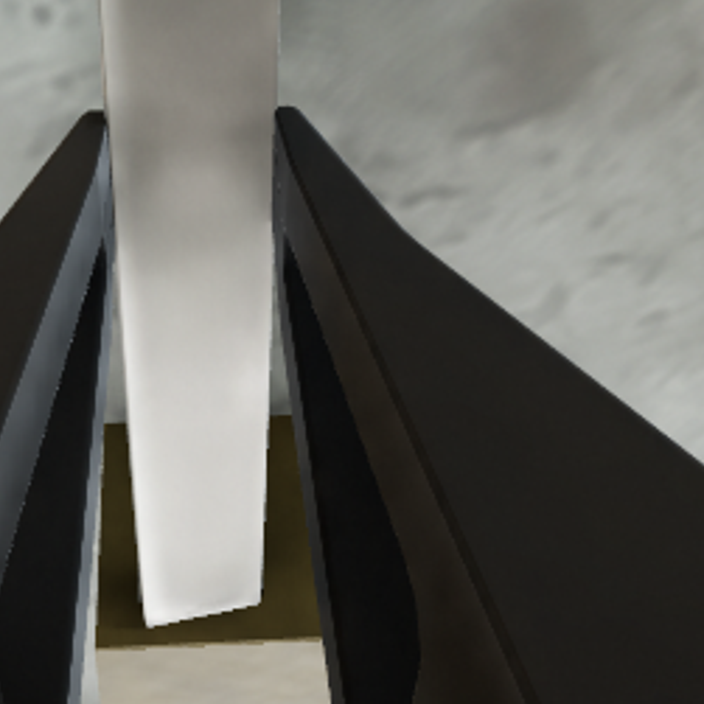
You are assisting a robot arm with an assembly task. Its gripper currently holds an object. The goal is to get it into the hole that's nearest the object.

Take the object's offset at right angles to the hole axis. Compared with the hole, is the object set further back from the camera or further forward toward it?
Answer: Further forward
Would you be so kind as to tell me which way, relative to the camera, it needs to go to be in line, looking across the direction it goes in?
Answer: Away from the camera
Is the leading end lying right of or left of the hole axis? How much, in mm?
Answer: right, 0.1 mm
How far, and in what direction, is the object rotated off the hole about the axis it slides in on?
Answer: 8 degrees counterclockwise
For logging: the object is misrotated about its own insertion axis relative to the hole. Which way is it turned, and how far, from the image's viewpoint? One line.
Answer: counterclockwise 8 degrees
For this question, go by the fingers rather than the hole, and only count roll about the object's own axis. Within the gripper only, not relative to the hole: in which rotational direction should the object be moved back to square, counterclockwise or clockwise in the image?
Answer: Clockwise
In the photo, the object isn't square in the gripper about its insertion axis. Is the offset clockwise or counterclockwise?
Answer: Counterclockwise
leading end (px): [200, 600]
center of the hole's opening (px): [199, 578]
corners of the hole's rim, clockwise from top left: [137, 560], [259, 554], [264, 596], [137, 602]
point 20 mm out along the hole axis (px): [198, 502]
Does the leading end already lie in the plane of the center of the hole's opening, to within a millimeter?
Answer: yes
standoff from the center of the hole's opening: 0.0 mm
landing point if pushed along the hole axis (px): [200, 601]
